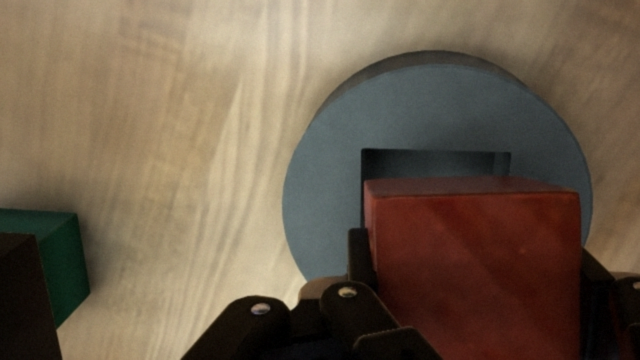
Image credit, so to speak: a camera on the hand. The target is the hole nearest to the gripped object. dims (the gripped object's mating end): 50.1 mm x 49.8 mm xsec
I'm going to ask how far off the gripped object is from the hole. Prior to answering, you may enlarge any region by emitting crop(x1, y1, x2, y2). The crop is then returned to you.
crop(240, 0, 600, 360)
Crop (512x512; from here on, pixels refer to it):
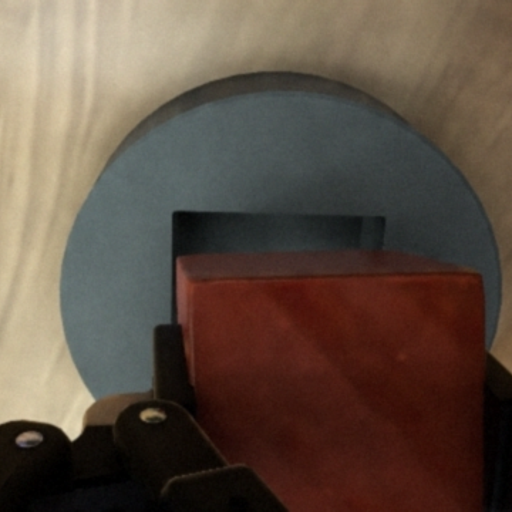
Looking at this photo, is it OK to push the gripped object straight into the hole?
Not yet. Swing the gripped object's back end 7° to the left and 14° further from the camera, pivoting on its leading end. Twist it 3° clockwise, as seen from its back end. Shift the gripped object 1 mm to the left and 5 mm nearer to the camera. Then push it straight in.
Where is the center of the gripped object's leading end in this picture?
[284, 356]
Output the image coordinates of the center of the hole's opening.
[272, 309]
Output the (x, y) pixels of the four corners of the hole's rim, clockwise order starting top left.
[172, 210], [387, 215], [365, 403], [170, 393]
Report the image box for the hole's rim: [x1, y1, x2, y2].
[170, 210, 387, 403]
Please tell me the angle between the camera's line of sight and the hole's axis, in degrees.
25°
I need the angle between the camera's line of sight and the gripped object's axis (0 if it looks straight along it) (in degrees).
16°
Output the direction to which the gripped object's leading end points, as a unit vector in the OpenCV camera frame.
[0.05, -0.09, 0.99]
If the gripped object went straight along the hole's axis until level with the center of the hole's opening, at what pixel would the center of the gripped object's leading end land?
[279, 326]
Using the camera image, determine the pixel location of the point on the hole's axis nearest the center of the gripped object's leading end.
[276, 339]
